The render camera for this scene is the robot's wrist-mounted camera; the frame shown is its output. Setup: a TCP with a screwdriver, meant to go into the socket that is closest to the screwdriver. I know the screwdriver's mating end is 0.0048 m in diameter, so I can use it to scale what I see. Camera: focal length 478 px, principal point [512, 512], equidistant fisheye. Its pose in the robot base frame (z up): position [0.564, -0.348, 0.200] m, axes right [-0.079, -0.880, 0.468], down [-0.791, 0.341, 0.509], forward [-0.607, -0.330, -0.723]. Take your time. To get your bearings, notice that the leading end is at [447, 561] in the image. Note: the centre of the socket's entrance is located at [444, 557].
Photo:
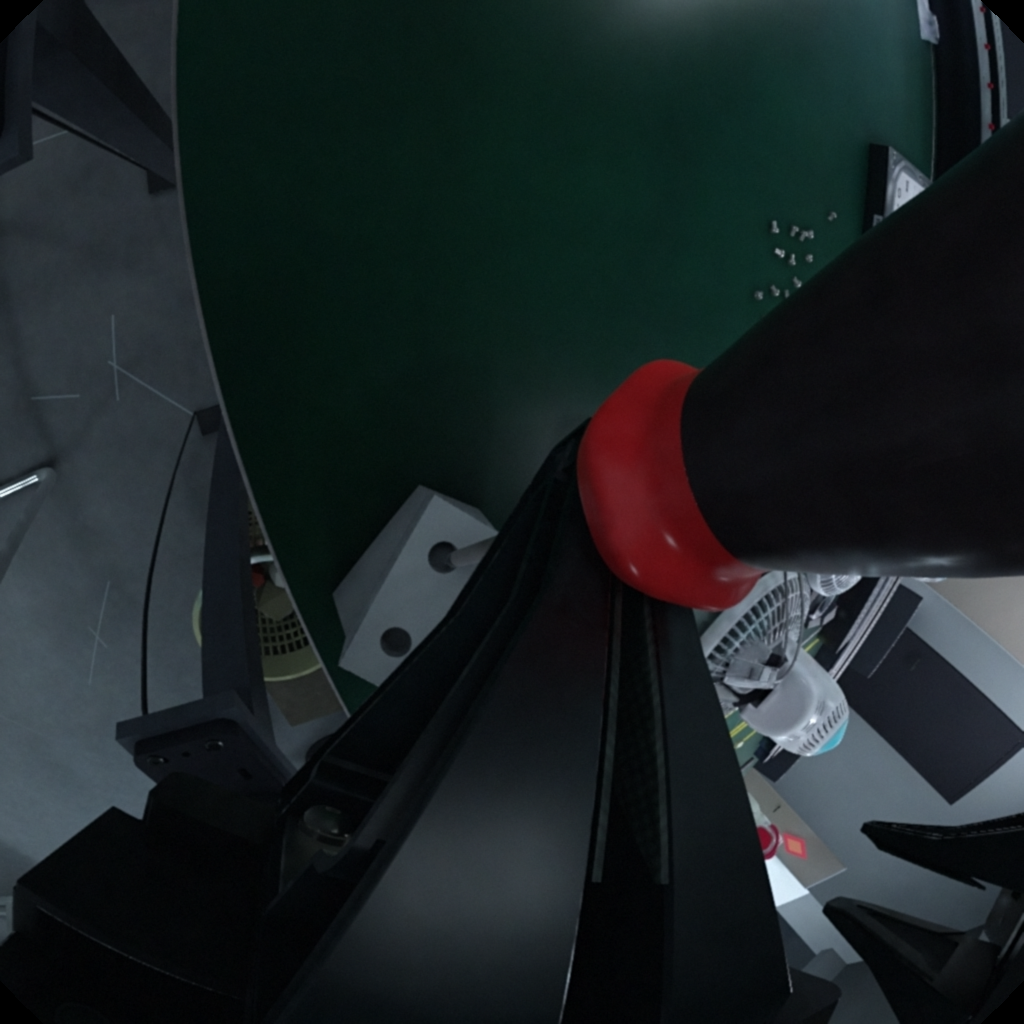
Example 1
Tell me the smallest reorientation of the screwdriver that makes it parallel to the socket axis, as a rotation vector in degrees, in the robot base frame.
[-8, -8, 7]
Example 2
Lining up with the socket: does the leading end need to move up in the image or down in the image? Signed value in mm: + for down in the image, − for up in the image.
-1
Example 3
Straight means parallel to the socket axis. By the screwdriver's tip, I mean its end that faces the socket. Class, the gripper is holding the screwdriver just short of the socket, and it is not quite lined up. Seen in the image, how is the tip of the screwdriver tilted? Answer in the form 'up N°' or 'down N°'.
down 11.4°
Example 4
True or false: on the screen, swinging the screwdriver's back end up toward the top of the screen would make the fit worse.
True
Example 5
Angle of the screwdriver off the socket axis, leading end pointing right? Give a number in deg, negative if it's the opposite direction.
-7.1
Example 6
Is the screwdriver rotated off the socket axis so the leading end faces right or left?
Left
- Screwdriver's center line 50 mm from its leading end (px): [501, 543]
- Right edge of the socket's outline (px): [460, 557]
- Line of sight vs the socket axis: 9.3°
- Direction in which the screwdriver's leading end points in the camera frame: [-0.37, 0.18, 0.91]
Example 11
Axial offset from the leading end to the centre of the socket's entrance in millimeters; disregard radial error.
Can't tell exactly when looking along the axis: roughly 0 to 13 mm. A look from the side would settle it.
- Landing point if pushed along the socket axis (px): [444, 559]
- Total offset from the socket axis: 1 mm
